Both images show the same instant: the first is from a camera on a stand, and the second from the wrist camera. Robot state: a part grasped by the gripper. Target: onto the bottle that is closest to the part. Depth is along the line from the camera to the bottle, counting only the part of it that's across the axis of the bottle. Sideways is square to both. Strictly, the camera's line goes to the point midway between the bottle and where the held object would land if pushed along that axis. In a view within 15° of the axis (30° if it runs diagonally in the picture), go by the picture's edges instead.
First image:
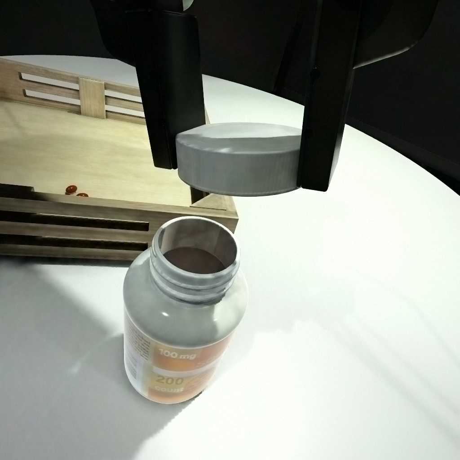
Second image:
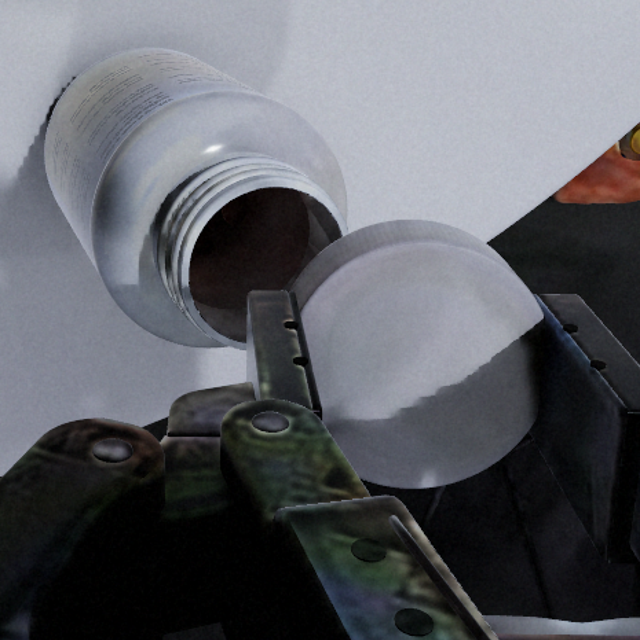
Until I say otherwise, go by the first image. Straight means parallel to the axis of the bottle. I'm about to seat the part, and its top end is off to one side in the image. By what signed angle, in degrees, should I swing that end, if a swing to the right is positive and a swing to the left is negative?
15°
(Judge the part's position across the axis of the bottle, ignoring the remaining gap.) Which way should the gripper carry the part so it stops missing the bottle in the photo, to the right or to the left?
It should carry it to the left.
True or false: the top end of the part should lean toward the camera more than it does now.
True
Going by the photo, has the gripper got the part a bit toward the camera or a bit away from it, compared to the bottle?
A bit toward the camera, 2.7 mm.
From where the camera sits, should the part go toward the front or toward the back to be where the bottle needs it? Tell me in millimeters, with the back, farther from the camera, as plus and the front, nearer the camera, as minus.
+2.7 mm
